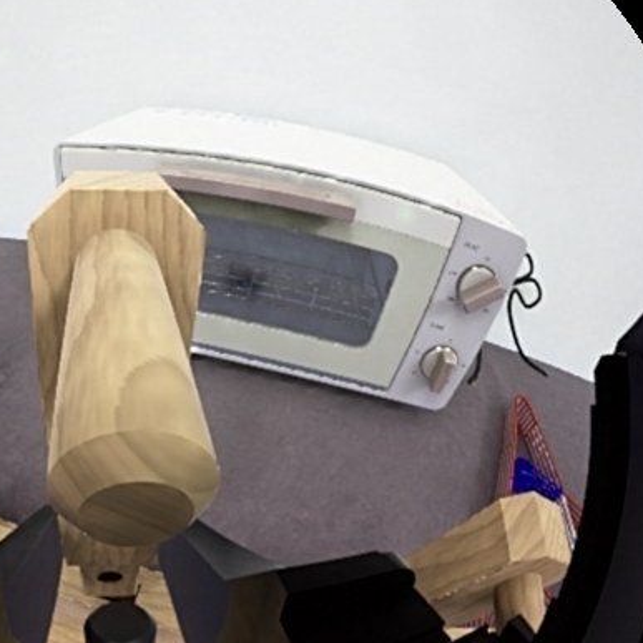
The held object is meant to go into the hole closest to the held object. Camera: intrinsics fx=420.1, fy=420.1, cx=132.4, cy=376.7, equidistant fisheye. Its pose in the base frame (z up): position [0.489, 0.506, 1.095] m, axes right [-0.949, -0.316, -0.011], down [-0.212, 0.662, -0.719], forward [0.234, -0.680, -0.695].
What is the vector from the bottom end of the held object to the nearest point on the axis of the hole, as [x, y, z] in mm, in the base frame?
[0.8, -2.6, 0.0]
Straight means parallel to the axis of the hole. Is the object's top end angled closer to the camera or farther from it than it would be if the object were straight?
It's angled farther from the camera.
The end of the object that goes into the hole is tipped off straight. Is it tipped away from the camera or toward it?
toward
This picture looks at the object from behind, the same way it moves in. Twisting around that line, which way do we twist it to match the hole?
Clockwise.
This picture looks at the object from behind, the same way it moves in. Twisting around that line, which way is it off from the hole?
Counterclockwise.
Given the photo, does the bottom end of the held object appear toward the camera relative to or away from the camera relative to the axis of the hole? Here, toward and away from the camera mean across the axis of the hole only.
toward
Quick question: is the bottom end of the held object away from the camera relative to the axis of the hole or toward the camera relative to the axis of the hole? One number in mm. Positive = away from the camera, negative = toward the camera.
-3
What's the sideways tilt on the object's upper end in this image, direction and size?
Right, 5°
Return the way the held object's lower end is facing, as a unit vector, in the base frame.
[0.01, 0.14, -0.99]
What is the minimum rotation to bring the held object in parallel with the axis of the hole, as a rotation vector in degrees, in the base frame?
[-8, 1, 0]
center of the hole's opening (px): [111, 588]
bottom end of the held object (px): [109, 586]
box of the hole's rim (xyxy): [82, 570, 140, 607]
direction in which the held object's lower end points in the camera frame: [-0.05, 0.80, 0.60]
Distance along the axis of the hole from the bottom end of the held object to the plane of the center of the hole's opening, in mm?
Hard to tell at this size: about 0 to 20 mm. A closer look would settle it.
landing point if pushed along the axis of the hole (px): [111, 594]
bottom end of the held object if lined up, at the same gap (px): [109, 580]
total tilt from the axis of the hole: 8°
